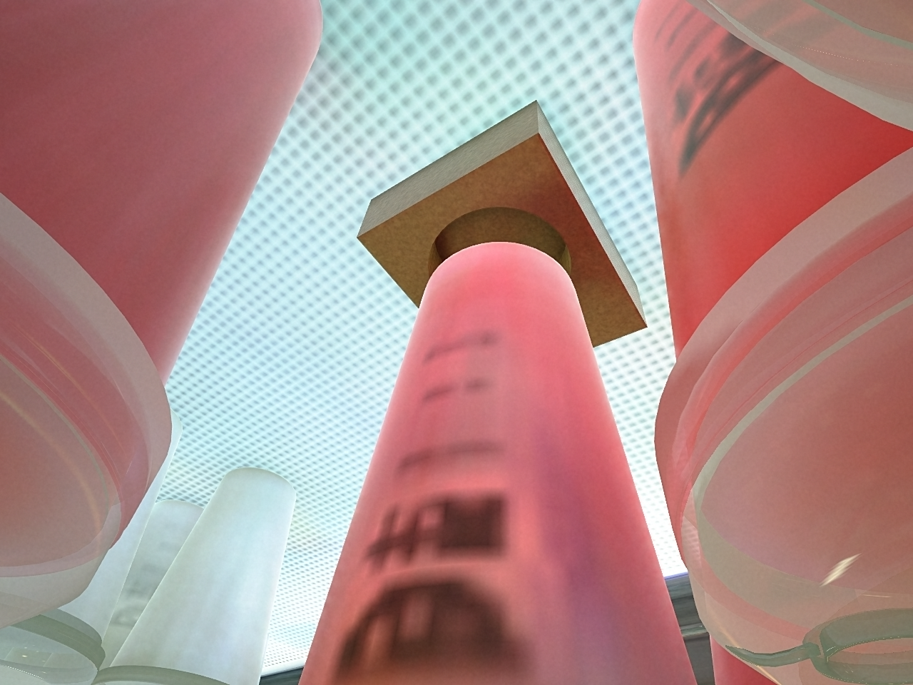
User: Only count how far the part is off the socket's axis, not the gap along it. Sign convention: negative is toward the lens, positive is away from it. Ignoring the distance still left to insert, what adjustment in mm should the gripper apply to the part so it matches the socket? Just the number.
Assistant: 12
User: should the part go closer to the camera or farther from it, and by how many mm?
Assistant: farther from the camera, 12 mm
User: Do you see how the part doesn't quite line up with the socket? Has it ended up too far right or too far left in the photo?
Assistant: It's ended up too far right.
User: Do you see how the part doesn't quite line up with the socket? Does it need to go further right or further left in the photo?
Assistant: It needs to go further left.
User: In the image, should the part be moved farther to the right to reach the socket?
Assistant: No
